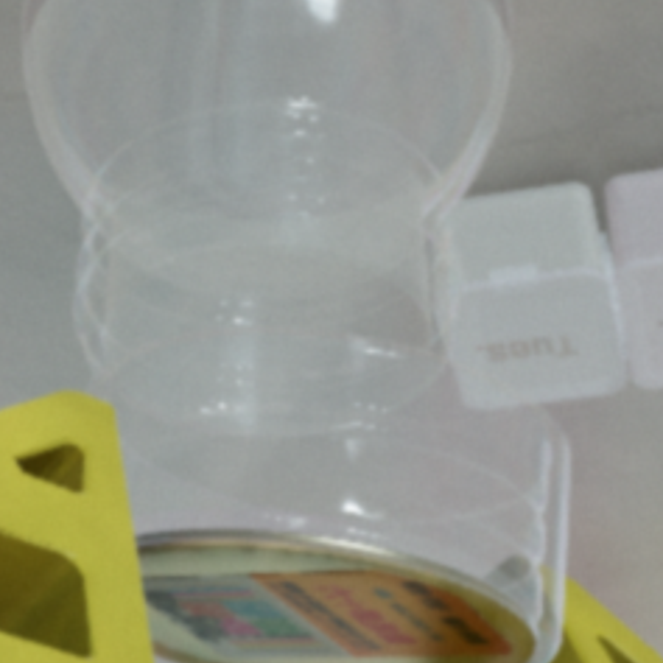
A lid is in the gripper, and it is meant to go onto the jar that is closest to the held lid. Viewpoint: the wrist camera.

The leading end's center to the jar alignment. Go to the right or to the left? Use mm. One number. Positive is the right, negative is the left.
-5

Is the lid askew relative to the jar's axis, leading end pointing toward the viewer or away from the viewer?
Toward
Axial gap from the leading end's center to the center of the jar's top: 15 mm

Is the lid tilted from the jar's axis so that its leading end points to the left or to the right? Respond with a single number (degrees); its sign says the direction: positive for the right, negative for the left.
8

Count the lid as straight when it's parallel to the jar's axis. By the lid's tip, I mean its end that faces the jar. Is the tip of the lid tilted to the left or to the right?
The tip is tilted to the right.
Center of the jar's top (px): (268, 349)
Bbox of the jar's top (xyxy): [81, 244, 452, 439]
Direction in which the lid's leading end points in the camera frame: [0.12, -0.80, 0.59]
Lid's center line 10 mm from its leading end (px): (310, 560)
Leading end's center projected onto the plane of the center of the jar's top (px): (322, 277)
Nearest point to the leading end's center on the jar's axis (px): (267, 503)

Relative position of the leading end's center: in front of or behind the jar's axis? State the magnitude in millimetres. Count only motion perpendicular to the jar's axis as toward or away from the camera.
11 mm in front

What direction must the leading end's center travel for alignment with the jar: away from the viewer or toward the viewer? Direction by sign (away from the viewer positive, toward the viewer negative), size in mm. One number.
11
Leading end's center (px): (325, 436)
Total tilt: 10°
